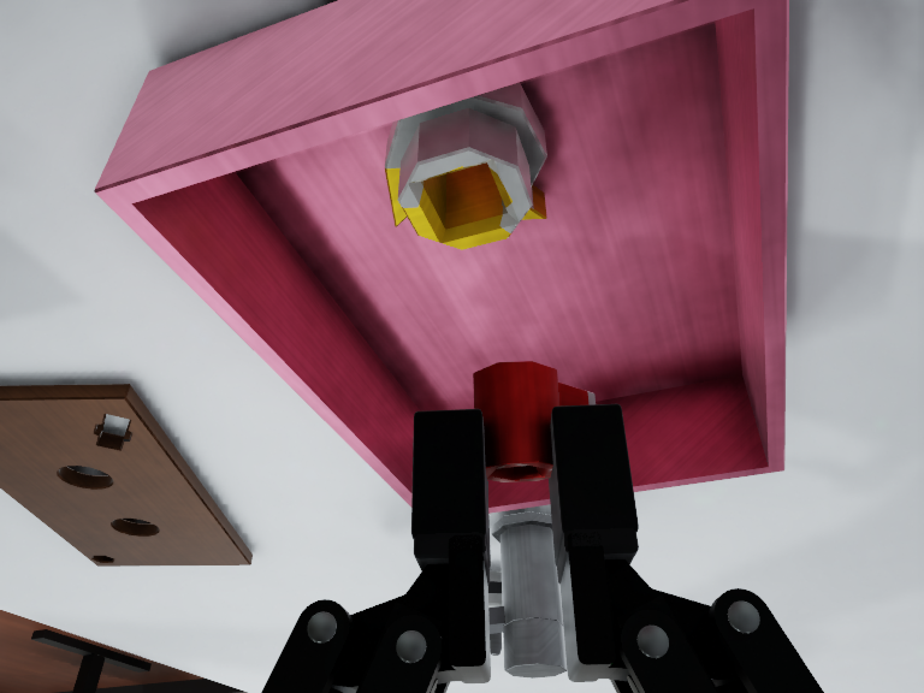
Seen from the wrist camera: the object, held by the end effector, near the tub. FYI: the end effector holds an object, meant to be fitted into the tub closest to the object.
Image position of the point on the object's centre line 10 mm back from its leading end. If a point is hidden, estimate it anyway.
(541, 447)

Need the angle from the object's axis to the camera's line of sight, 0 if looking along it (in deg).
70.2

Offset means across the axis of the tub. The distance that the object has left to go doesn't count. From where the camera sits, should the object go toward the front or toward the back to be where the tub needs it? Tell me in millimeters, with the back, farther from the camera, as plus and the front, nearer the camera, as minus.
-0.9 mm

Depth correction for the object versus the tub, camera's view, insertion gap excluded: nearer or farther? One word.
nearer

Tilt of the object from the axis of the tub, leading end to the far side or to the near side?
near side

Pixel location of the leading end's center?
(537, 382)

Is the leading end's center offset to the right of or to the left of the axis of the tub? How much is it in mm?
1.3 mm right

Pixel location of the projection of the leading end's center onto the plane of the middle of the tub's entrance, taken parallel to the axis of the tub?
(536, 369)

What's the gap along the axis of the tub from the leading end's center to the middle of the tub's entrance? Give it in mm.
2.3 mm

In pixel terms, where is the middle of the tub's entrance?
(527, 367)
